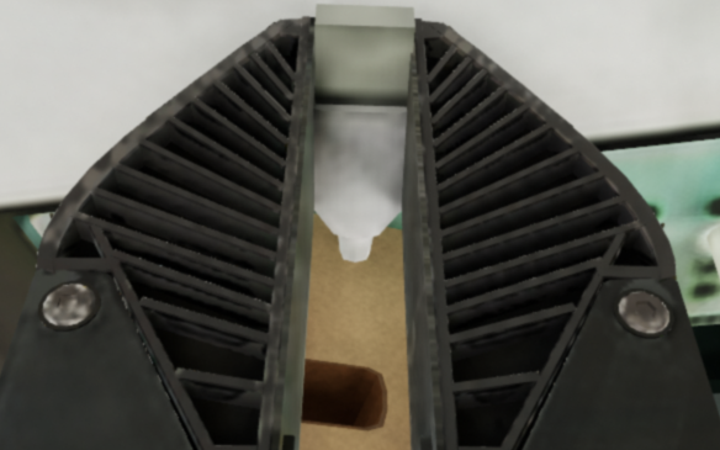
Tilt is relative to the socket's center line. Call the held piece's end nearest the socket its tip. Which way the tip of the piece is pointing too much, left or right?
It points too much to the right.
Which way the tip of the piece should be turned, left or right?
It should be turned to the left.
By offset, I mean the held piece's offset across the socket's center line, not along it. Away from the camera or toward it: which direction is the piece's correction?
Toward the camera.
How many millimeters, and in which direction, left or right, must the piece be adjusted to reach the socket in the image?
4.6 mm, right
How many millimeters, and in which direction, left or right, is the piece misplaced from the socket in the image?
4.6 mm, left
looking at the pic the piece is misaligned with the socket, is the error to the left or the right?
to the left
